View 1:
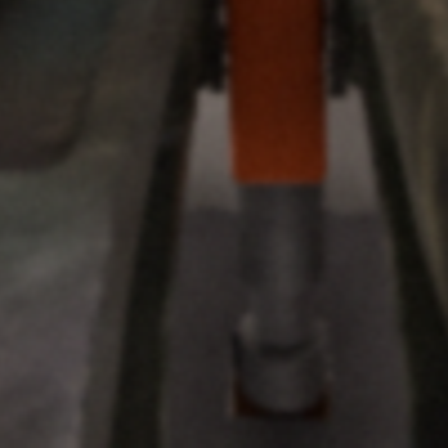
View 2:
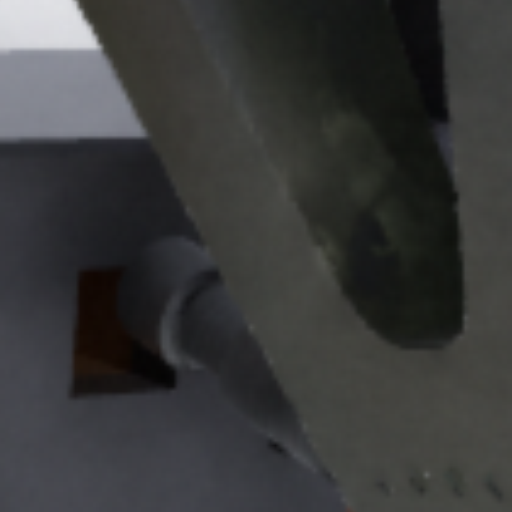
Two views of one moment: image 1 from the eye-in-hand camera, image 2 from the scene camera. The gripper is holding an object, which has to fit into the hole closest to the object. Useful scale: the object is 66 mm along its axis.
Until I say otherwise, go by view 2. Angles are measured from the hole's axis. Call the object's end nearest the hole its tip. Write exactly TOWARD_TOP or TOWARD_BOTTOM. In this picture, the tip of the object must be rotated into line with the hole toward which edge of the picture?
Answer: TOWARD_BOTTOM
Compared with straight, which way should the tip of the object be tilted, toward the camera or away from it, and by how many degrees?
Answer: Away from the camera, 5°
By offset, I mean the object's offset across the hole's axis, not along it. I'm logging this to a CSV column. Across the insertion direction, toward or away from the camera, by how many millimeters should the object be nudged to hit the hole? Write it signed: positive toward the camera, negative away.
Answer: -1.7
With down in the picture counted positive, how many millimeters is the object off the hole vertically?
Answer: -3.8 mm
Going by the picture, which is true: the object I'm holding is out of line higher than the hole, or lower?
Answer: higher
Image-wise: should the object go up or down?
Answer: Down
